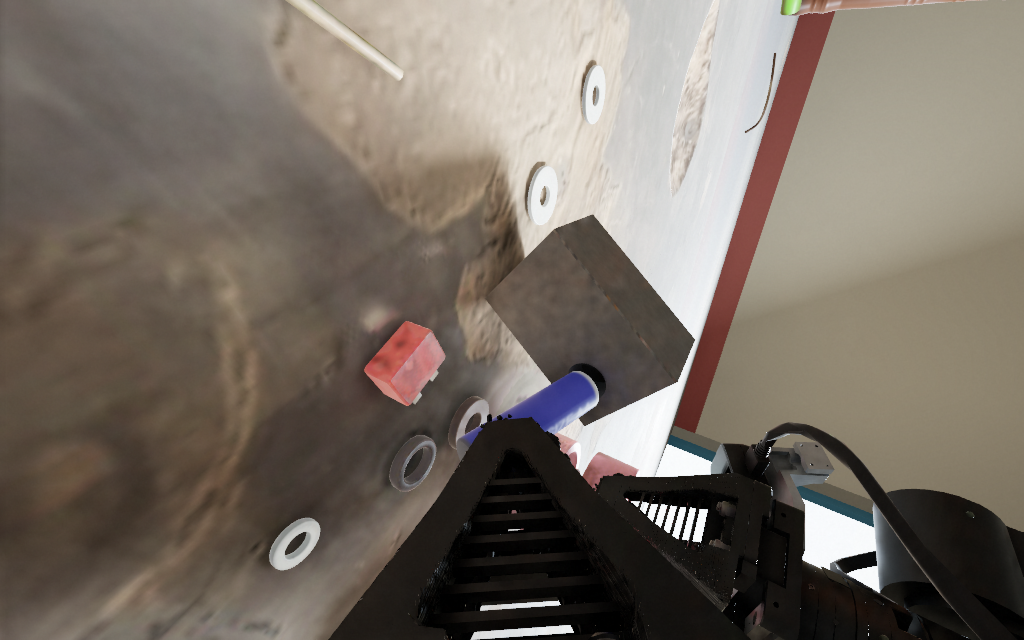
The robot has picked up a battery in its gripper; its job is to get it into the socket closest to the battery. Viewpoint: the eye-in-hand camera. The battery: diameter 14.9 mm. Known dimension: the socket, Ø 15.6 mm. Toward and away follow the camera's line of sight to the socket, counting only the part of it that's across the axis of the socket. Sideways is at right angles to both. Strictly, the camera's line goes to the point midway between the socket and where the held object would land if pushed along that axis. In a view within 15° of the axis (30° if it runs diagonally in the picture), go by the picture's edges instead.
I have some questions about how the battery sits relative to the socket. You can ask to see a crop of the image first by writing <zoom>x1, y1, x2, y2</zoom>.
<zoom>540, 330, 670, 460</zoom>
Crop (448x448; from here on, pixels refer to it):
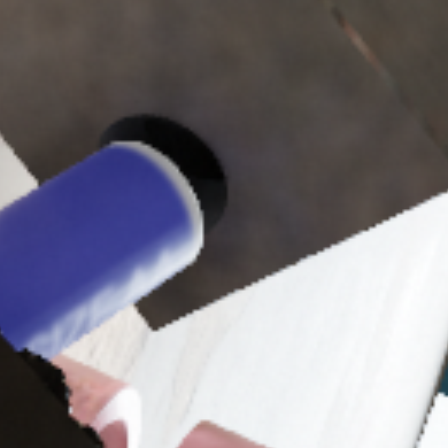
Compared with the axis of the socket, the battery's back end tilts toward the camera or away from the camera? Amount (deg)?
Away, 12°
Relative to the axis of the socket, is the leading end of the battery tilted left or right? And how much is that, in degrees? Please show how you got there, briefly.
Leading end at [160, 196]
20 mm back along its center line: [27, 280]
If it were straight, that would be at [82, 296]
The difference has a component of 53.0 px left
At about 10.44 px/mm, that's 53.0 / 10.44 = 5.1 mm
Its back end leans asin(5.1 / 20) = 15° that way, so its leading end points right
Final answer: Right, 15°
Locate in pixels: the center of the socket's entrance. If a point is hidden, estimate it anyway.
[158, 179]
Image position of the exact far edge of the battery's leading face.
[138, 229]
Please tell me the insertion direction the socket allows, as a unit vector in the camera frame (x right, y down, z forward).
[0.53, -0.35, 0.77]
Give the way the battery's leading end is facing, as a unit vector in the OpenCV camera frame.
[0.77, -0.33, 0.55]
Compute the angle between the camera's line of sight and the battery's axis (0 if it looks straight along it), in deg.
52°
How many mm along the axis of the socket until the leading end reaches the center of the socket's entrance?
2.4 mm
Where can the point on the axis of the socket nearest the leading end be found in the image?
[150, 189]
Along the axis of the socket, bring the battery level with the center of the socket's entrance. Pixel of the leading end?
[168, 186]
